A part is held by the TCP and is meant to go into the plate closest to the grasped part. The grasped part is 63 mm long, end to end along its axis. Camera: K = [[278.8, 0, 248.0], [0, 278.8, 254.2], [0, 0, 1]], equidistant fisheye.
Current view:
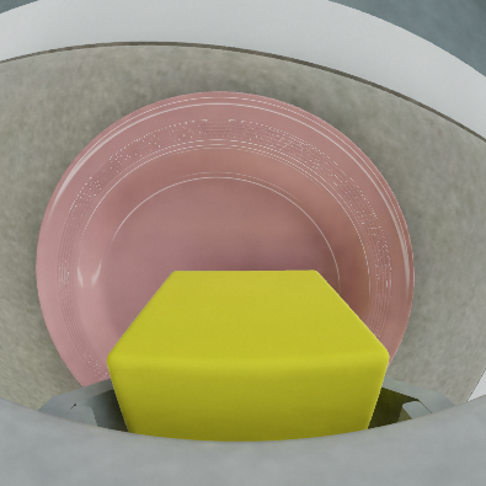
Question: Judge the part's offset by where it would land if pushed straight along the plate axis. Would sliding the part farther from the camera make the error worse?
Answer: Yes
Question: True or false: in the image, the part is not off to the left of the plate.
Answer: True
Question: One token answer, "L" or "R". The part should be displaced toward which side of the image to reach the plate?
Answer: L
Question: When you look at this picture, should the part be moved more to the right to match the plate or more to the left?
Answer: left
